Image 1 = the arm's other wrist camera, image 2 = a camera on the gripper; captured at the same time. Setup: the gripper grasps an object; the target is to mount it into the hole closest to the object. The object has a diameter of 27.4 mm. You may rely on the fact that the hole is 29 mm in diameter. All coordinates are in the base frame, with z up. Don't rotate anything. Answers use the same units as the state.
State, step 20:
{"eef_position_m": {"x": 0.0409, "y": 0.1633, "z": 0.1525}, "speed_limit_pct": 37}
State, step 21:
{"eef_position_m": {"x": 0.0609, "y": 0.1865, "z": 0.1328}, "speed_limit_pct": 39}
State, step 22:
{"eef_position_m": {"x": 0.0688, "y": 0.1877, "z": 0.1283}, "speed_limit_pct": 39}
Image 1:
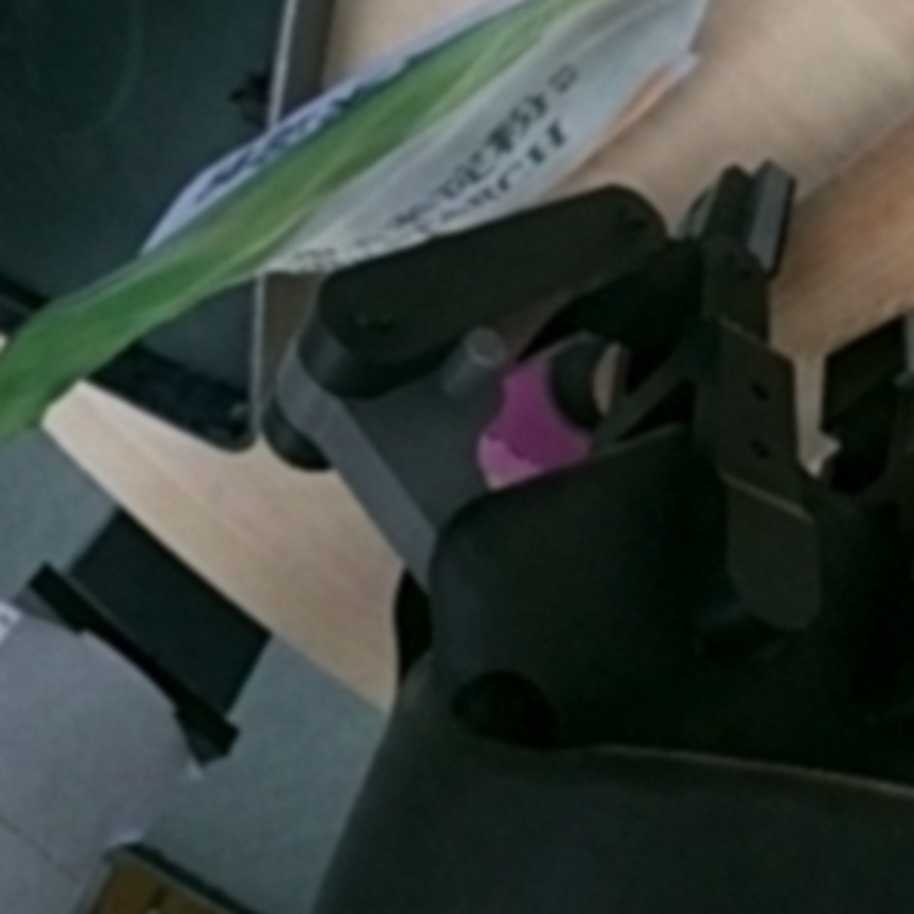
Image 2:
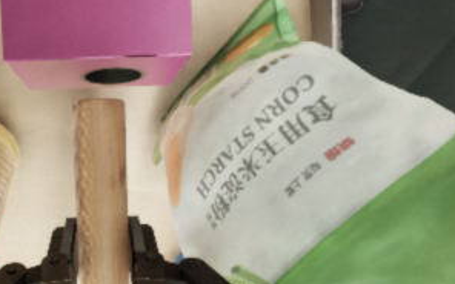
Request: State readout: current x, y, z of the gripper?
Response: {"x": 0.0688, "y": 0.1877, "z": 0.1283}
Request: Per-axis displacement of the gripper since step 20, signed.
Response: {"x": 0.0279, "y": 0.0244, "z": -0.0242}
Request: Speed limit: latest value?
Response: 39%
